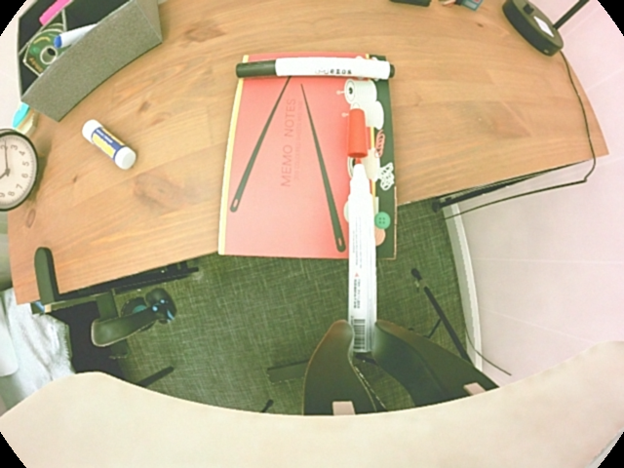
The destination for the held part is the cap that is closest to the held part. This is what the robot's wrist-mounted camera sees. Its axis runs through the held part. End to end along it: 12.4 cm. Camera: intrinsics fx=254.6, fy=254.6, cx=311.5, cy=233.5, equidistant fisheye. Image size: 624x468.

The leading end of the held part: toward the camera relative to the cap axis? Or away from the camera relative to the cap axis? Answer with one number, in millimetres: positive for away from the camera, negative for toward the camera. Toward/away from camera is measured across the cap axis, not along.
-2
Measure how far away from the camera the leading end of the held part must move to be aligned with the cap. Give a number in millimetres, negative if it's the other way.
2
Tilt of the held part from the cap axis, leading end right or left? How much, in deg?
3 degrees left
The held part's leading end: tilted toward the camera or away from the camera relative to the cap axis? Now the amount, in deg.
15 degrees away
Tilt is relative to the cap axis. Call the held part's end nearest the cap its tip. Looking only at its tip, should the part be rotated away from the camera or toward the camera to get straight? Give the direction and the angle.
Toward the camera, 15°
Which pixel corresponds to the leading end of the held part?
(358, 159)
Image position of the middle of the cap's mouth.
(357, 155)
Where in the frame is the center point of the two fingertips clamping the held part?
(358, 330)
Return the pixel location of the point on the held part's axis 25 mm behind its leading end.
(360, 191)
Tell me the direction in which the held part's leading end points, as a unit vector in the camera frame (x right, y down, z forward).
[0.03, -0.96, 0.29]
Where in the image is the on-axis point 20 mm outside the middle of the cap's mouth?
(357, 182)
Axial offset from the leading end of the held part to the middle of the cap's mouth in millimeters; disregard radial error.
4 mm
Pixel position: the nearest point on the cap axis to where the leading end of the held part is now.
(357, 160)
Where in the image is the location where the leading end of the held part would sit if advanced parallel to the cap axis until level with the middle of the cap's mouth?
(358, 154)
